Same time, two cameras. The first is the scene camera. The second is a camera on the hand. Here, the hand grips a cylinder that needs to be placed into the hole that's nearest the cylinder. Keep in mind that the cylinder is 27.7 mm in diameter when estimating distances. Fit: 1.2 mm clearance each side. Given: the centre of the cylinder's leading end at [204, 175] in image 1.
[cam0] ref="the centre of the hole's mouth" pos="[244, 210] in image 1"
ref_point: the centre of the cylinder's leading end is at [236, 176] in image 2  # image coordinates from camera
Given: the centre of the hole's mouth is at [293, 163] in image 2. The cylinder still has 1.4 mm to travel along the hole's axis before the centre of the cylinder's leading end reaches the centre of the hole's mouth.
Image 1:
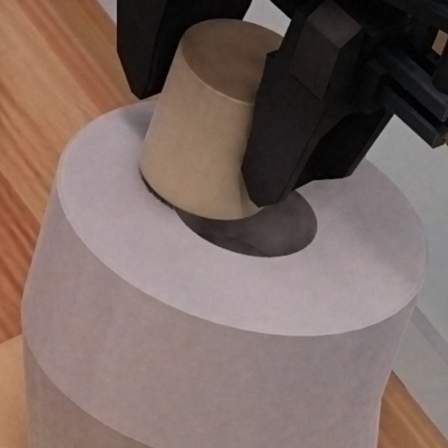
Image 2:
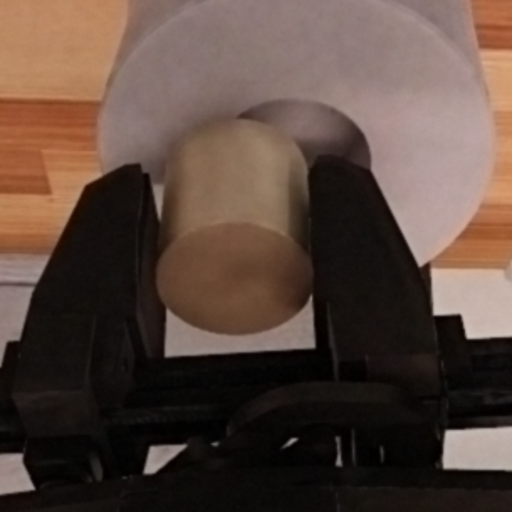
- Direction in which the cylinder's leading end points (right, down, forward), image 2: [0.00, -0.67, 0.74]

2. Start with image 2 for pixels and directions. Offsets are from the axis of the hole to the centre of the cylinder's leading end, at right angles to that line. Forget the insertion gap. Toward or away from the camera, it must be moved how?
Toward the camera
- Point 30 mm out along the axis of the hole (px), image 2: [287, 271]
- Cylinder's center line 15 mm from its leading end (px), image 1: [226, 118]
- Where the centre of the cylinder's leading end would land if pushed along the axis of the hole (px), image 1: [202, 181]

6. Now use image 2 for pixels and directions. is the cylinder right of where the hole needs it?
no

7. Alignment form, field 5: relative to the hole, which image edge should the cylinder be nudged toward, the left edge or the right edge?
Right edge
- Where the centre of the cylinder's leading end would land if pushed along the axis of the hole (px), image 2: [237, 171]
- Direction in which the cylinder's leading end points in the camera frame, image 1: [-0.25, 0.72, 0.64]
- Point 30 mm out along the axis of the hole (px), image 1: [283, 88]
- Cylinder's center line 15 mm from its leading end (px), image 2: [235, 226]

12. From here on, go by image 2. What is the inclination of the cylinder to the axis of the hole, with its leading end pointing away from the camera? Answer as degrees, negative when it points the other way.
+1

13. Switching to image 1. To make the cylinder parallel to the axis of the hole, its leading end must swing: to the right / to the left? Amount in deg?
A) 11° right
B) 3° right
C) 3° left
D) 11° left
B

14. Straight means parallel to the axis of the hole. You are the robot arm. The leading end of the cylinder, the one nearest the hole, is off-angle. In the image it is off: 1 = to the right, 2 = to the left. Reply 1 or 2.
2

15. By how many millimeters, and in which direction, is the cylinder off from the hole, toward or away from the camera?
5.5 mm away from the camera

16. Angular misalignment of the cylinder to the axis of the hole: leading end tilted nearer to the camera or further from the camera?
Further

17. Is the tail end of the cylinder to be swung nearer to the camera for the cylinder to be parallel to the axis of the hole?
No
